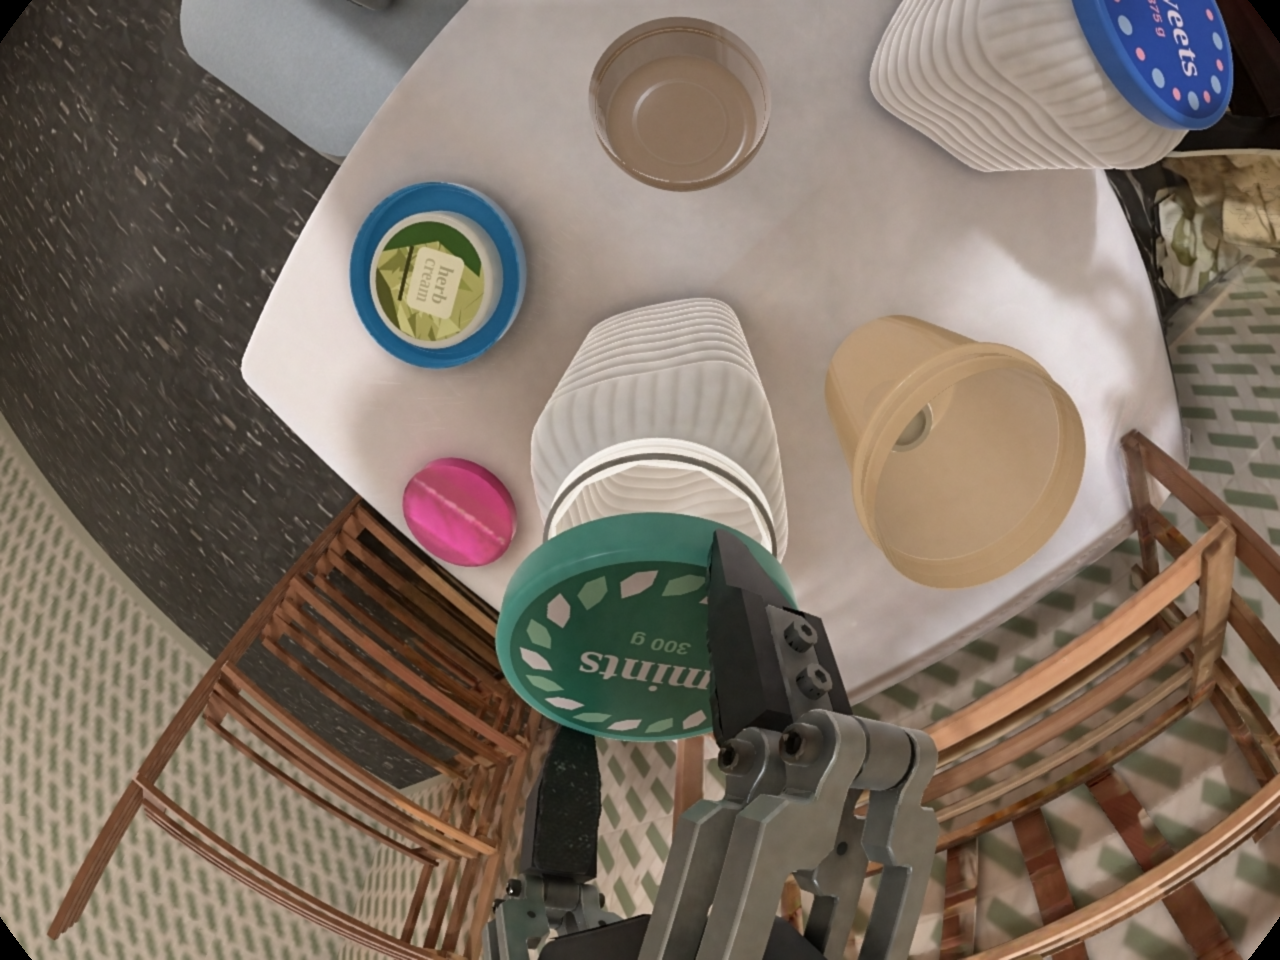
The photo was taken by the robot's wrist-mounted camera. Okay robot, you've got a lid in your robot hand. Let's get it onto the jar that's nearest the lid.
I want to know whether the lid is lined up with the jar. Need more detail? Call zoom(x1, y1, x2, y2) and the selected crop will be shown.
zoom(320, 350, 800, 830)
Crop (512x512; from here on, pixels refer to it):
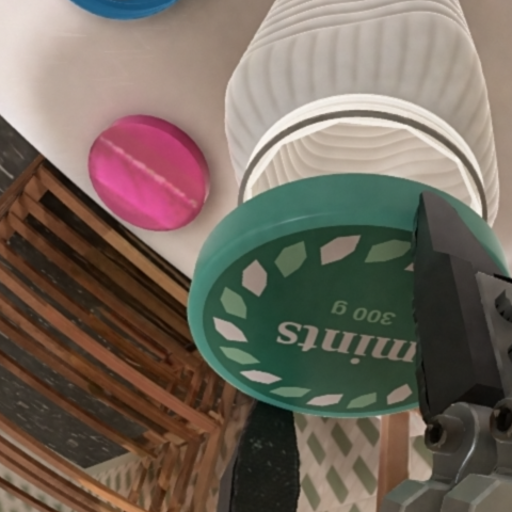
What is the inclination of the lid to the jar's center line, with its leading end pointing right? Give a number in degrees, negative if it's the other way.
-5
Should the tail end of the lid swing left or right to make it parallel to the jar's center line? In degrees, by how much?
Left, 5°
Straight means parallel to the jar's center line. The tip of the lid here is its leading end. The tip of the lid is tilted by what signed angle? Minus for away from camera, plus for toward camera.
+2°
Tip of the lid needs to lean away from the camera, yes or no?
Yes
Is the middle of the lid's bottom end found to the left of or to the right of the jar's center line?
Left
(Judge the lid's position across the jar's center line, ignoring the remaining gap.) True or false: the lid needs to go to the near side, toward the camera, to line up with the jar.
False
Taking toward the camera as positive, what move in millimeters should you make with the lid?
-4.0 mm
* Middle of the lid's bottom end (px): [351, 301]
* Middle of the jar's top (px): [361, 225]
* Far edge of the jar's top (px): [353, 312]
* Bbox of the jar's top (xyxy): [237, 111, 488, 312]
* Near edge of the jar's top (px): [371, 110]
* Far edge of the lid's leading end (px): [343, 387]
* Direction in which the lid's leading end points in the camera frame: [0.00, -0.53, 0.85]
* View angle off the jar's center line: 38°
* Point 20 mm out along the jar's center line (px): [357, 264]
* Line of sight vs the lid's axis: 48°
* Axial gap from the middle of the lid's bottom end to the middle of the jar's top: 40.2 mm
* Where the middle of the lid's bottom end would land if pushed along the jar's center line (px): [359, 215]
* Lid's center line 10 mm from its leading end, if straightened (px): [349, 328]
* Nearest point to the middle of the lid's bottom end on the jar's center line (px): [353, 311]
